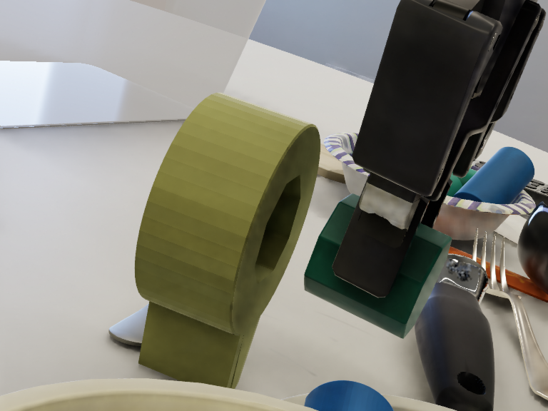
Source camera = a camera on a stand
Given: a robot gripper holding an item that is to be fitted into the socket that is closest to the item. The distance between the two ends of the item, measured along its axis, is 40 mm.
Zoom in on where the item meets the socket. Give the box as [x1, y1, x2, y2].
[230, 130, 480, 380]
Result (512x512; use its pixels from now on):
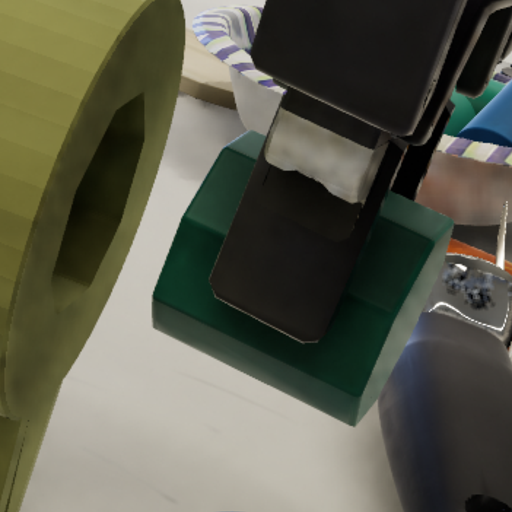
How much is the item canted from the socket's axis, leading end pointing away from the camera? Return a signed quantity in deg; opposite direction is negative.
1
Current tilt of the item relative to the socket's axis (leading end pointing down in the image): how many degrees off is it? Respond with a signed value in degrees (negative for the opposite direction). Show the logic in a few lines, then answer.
Leading end at (198, 230)
30 mm back along its center line: (351, 303)
If it were straight, that would be at (357, 289)
The difference has a component of 15.1 px down in the image
At about 5.74 px/mm, that's 15.1 / 5.74 = 2.6 mm
Its rear end leans asin(2.6 / 30) = 5° that way, so its leading end points up in the image
Answer: -5
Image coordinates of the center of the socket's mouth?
(99, 206)
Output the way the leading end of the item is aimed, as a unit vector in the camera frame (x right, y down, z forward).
[-0.88, -0.41, 0.24]
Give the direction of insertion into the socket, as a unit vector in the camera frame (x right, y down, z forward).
[-0.92, -0.33, 0.23]
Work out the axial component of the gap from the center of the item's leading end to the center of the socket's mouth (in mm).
18.3
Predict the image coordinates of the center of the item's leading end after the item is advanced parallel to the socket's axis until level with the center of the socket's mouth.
(103, 195)
